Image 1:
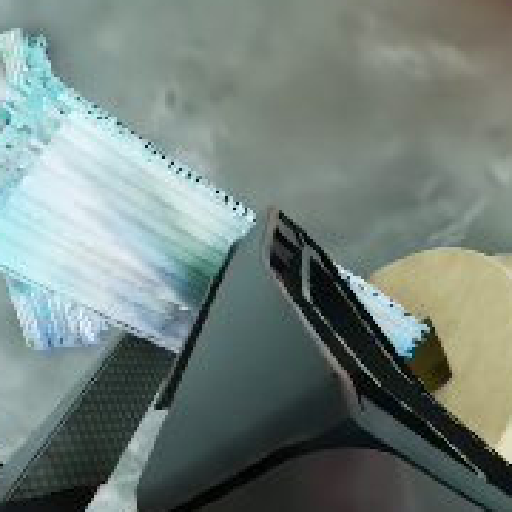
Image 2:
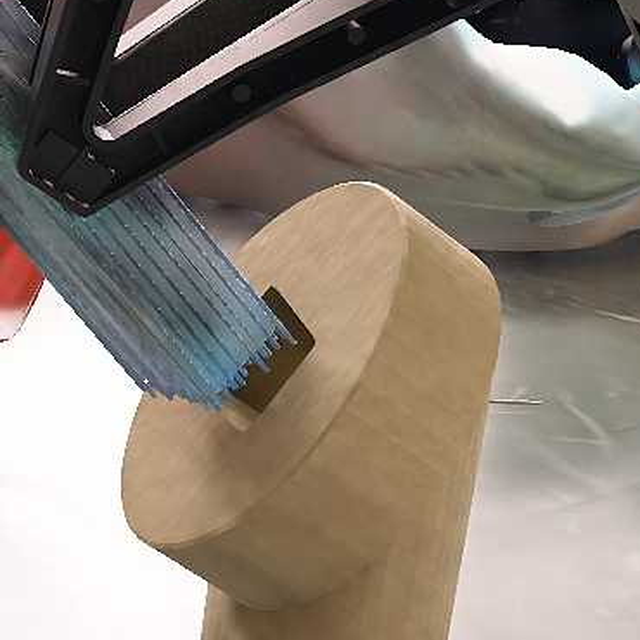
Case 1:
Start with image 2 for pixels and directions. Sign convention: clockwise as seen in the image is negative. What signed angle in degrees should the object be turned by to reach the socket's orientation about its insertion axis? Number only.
-21.2

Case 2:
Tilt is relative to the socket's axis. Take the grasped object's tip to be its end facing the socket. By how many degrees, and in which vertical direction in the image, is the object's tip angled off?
14.5° down

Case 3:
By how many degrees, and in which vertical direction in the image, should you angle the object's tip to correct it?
14.5° up

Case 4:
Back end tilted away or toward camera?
toward

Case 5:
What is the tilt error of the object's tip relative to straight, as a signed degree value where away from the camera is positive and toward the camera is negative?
+2.3°

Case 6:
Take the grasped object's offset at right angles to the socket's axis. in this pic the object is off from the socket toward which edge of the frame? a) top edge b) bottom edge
b

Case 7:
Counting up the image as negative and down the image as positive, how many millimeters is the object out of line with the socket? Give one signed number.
+4.7 mm

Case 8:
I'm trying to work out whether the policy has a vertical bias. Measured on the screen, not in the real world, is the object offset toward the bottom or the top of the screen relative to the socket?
Bottom

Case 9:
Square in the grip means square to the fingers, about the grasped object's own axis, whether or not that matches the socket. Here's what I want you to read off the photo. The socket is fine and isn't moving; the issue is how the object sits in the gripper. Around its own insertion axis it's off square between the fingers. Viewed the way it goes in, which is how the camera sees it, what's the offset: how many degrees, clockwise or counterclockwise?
22.9 degrees counterclockwise

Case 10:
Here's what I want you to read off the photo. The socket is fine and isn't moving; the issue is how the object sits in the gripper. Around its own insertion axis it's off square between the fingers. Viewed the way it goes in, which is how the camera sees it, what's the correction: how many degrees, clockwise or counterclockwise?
22.9 degrees clockwise
